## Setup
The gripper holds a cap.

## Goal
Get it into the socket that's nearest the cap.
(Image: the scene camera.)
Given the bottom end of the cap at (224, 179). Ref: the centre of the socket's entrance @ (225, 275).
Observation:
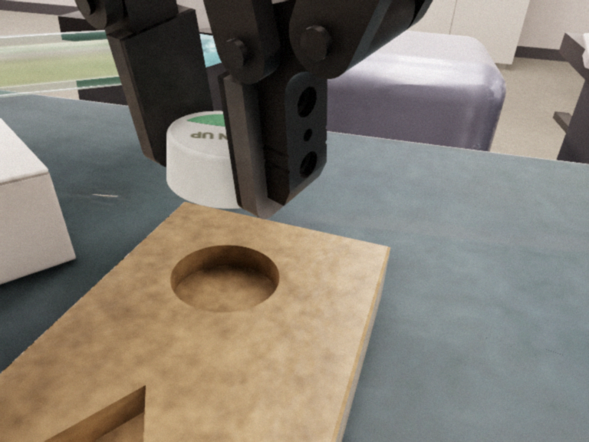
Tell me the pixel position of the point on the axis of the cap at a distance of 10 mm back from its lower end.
(226, 145)

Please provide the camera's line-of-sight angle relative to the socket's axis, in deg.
52

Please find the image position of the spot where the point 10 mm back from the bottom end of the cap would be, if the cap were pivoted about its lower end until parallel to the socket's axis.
(224, 145)

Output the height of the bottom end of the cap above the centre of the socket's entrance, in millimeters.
32.9

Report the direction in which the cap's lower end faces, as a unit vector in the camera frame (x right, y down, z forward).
[-0.12, 0.83, 0.54]

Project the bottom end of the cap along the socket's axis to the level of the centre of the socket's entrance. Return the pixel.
(226, 274)

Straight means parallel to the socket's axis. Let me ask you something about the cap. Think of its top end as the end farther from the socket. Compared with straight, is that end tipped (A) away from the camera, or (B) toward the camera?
B

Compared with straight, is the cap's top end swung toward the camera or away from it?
The top end is swung toward the camera.

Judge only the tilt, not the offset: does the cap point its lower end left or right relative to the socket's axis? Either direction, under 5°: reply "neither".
neither

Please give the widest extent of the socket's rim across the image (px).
109

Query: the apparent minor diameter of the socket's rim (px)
67

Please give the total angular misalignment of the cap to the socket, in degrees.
4
